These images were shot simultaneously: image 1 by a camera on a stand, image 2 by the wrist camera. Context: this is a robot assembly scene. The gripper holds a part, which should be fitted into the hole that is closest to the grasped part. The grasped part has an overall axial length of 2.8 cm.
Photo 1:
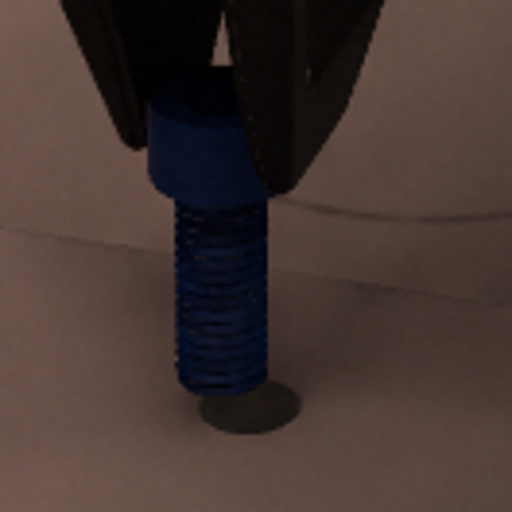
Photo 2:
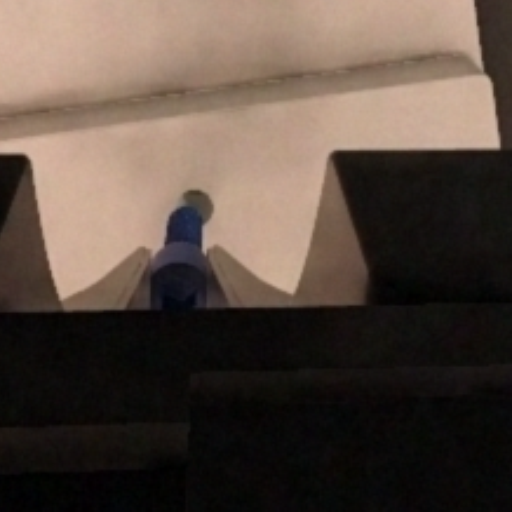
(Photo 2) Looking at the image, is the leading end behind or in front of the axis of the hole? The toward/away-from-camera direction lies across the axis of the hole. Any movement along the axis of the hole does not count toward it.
behind

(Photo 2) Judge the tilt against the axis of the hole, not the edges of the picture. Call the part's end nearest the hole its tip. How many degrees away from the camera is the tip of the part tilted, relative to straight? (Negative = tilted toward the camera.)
4.8°

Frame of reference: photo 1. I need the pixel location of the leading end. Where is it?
(221, 375)

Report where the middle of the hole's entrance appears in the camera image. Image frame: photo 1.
(250, 405)

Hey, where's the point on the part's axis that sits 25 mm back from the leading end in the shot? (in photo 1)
(219, 128)

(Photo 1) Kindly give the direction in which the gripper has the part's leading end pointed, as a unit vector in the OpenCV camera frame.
[0.01, 0.88, 0.48]

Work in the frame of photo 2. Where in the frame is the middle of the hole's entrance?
(194, 208)

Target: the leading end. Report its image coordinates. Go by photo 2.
(185, 223)

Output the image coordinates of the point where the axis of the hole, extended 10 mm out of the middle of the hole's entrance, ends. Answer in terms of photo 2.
(192, 233)

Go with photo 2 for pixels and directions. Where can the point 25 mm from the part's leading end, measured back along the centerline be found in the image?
(178, 286)

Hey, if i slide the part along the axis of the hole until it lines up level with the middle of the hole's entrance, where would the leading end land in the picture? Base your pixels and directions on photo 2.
(186, 214)

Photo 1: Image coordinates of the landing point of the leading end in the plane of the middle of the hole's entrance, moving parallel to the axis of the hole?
(223, 408)

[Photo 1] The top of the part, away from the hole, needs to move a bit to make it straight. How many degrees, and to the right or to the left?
2.9° to the left

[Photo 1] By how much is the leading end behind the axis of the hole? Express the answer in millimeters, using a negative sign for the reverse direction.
0

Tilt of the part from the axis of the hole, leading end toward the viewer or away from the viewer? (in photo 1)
toward
